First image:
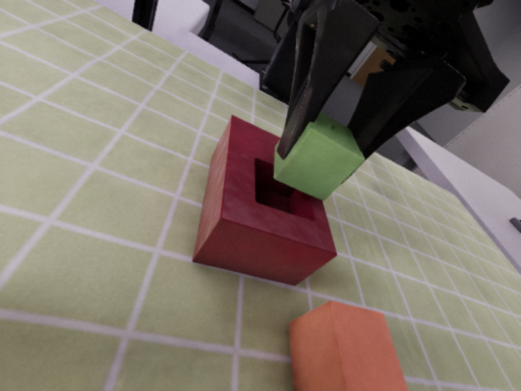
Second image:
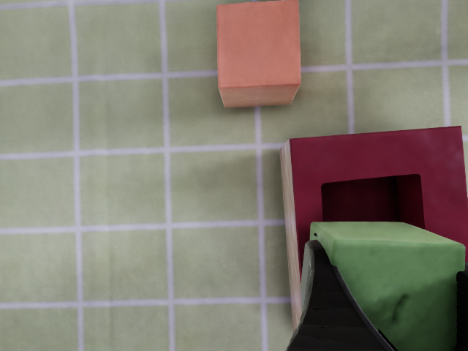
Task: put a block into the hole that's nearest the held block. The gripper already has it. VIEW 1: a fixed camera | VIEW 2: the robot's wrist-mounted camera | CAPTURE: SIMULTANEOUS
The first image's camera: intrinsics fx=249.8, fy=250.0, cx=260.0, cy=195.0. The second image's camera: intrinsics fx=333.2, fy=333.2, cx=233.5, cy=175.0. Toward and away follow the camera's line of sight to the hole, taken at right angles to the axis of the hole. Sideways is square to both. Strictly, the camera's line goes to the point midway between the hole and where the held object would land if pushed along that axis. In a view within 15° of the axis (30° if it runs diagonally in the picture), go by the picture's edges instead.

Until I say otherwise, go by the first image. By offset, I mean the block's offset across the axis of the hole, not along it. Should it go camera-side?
Yes.
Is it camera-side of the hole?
No.
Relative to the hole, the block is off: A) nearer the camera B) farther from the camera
B
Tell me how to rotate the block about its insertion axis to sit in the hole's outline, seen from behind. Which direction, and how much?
Counterclockwise, 6 degrees
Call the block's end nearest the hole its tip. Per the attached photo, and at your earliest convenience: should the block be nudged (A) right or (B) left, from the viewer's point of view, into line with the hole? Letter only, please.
B
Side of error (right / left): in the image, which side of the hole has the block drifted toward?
Right
